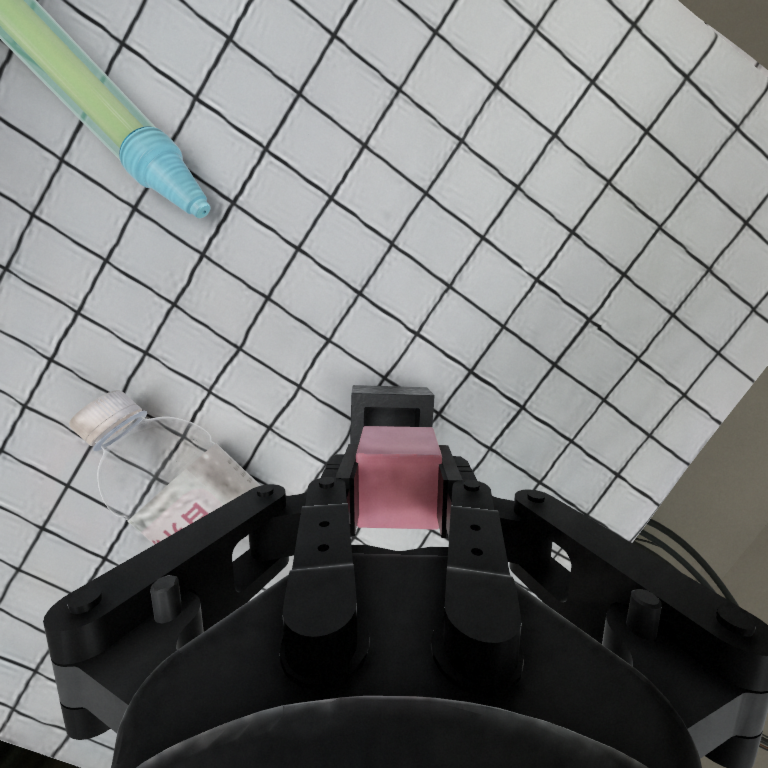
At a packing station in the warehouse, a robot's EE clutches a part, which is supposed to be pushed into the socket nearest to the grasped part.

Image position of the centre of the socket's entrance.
[391, 433]
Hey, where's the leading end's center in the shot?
[397, 457]
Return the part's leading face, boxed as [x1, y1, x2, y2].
[363, 425, 433, 489]
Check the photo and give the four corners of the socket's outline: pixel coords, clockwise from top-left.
[364, 406], [420, 408], [417, 460], [362, 459]
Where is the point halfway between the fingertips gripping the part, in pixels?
[398, 470]
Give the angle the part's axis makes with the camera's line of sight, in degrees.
24.0°
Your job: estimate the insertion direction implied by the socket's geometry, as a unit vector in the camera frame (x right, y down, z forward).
[-0.06, -0.18, 0.98]
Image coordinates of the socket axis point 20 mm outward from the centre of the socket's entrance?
[393, 444]
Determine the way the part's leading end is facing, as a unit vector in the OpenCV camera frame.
[0.03, -0.21, 0.98]
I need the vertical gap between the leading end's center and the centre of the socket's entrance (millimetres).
60 mm
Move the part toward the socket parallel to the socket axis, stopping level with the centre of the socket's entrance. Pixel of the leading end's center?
[388, 422]
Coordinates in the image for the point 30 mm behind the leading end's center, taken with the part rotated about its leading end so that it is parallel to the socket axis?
[405, 487]
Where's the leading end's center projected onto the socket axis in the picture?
[400, 473]
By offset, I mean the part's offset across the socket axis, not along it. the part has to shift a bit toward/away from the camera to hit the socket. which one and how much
away, 8 mm
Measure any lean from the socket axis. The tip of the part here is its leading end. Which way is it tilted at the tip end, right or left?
right
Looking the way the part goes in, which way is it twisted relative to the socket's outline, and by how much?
Counterclockwise, 2.1°
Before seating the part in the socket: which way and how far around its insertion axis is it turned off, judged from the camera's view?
counterclockwise 2.1°
